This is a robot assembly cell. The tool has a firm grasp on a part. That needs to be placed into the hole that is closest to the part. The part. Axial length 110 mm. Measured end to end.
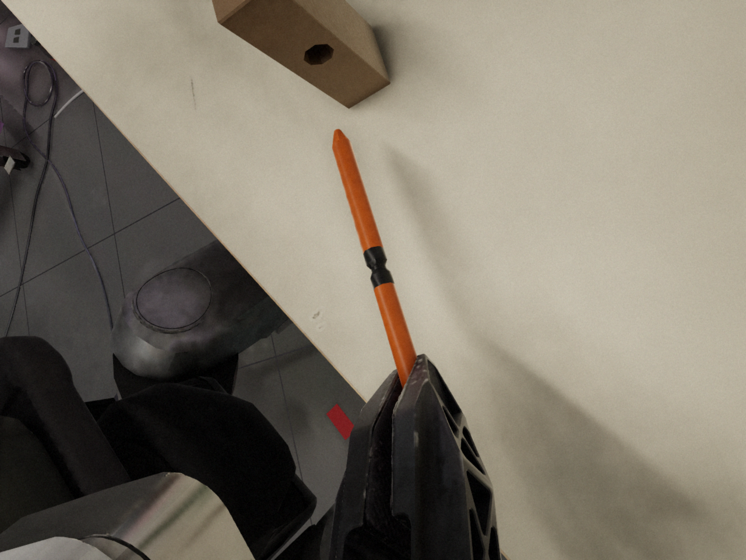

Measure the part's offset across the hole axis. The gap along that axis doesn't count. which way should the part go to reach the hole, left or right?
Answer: right
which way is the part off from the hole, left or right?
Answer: left
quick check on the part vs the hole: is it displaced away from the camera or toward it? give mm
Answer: away from the camera, 6 mm
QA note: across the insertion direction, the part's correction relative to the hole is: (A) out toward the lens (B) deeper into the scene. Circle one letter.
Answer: A
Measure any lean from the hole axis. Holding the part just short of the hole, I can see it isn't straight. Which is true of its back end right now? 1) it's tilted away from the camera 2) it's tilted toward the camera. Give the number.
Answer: 2
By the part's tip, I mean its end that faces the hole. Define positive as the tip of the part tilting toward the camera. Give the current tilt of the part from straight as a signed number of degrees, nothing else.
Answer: -8
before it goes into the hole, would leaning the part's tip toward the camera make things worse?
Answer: no
